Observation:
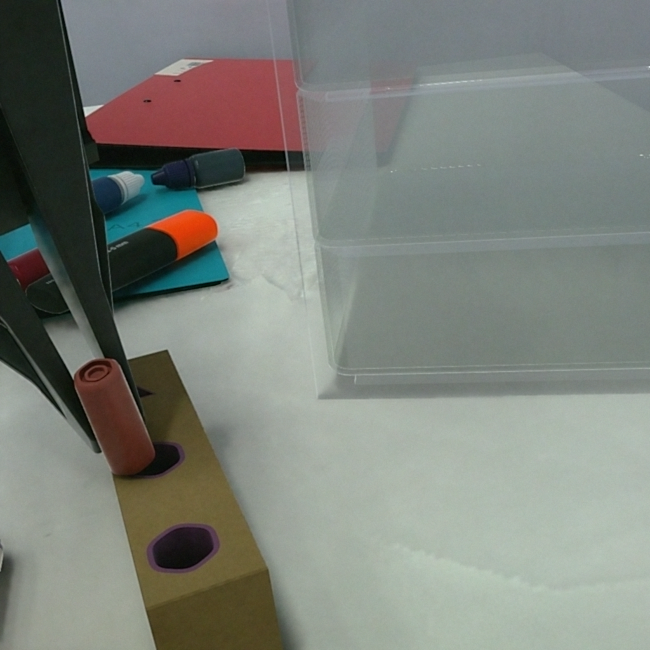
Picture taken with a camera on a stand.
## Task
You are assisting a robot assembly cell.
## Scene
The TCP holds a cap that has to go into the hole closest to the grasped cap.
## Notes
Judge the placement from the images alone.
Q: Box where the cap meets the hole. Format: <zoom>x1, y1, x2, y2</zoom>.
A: <zoom>0, 310, 240, 550</zoom>
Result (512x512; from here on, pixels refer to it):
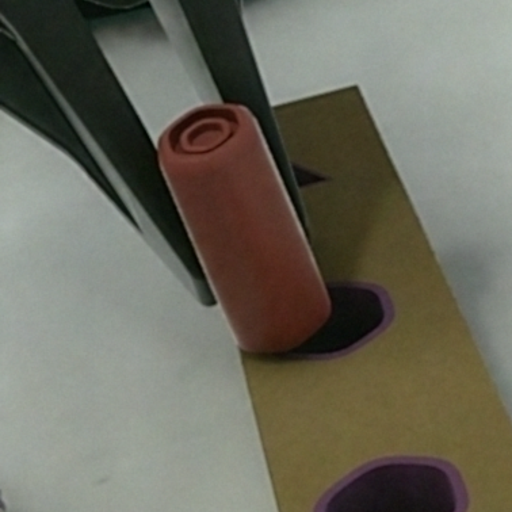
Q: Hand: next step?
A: Tilt the cap's rear end 6 degrees right and 8 degrees away from the camera, pivoting on its leading end. Move the cap 5.3 mm right. Then push it straight in.
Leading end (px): [282, 317]
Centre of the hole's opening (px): [327, 319]
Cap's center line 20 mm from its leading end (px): [232, 199]
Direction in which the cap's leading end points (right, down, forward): [0.15, 0.79, 0.60]
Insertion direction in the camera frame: [0.10, 0.89, 0.45]
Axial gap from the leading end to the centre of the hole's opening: 2.4 mm
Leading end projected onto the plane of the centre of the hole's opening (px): [286, 333]
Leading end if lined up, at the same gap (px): [324, 304]
